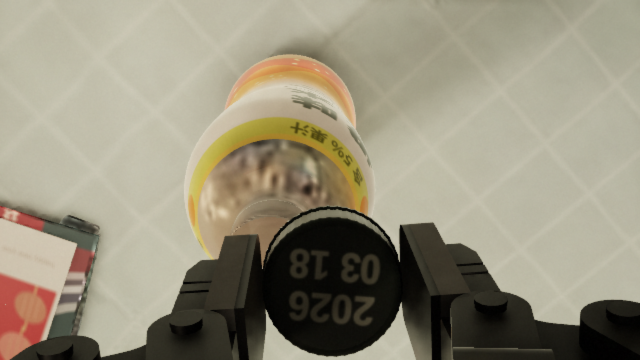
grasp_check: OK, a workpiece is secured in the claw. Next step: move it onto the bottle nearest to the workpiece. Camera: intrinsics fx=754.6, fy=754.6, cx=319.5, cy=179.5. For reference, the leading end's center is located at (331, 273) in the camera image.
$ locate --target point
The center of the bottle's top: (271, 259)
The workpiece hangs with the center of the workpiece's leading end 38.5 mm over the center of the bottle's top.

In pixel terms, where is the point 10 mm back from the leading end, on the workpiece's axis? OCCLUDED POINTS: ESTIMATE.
(332, 281)
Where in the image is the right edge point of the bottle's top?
(316, 261)
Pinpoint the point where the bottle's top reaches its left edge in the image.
(225, 258)
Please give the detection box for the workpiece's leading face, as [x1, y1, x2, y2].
[262, 205, 399, 341]
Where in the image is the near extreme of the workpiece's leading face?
(334, 205)
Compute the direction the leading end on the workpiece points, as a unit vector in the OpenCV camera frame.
[-0.01, -0.05, 1.00]
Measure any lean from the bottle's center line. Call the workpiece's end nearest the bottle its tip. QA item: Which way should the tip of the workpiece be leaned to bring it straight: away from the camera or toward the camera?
The tip should be leaned 13° toward the camera.
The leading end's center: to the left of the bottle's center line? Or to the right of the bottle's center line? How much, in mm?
15.0 mm right
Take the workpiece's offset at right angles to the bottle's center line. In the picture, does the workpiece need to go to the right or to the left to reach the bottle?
It needs to go to the left.
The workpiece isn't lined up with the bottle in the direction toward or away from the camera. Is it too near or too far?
Too near
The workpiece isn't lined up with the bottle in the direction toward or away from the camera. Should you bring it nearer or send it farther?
Farther
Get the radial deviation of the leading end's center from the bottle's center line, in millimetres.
19.8
